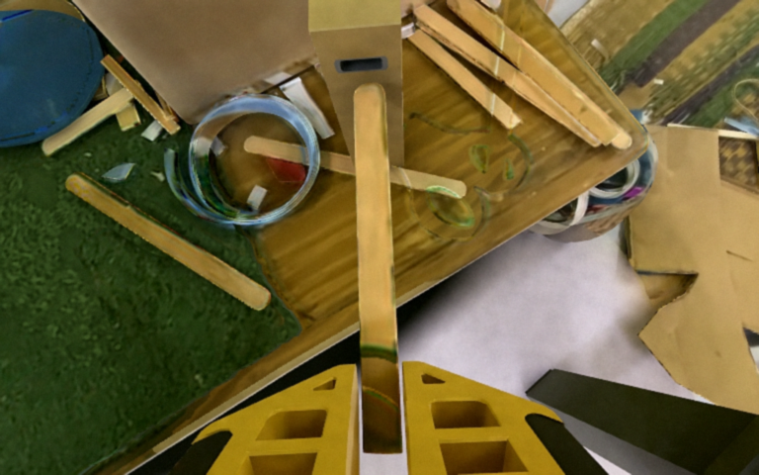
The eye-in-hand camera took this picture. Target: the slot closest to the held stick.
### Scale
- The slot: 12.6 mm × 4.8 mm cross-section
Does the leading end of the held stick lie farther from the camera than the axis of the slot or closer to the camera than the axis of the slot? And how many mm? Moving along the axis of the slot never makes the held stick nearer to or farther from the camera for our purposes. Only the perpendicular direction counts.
farther, 3.9 mm
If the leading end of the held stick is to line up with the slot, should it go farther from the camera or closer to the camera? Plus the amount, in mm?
closer, 3.9 mm
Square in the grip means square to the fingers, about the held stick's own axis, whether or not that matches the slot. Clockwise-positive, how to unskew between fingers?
+9°
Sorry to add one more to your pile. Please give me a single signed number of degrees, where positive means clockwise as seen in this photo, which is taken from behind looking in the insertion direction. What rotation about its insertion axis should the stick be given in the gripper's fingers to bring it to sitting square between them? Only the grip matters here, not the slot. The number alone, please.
9
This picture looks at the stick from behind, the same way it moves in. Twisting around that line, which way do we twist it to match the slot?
Clockwise.
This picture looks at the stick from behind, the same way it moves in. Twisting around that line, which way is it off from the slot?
Counterclockwise.
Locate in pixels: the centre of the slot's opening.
(361, 64)
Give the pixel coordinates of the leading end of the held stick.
(369, 83)
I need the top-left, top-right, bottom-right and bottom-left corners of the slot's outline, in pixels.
(338, 61), (382, 57), (383, 68), (341, 71)
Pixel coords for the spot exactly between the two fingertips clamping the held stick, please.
(379, 375)
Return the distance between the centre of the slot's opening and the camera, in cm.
12.3 cm
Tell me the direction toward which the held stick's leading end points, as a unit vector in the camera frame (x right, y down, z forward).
[-0.04, -0.97, 0.23]
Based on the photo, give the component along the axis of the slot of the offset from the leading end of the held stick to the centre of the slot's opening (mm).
3.5 mm
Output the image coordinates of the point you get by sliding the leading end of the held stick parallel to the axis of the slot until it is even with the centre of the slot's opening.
(368, 73)
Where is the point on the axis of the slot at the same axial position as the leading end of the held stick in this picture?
(361, 75)
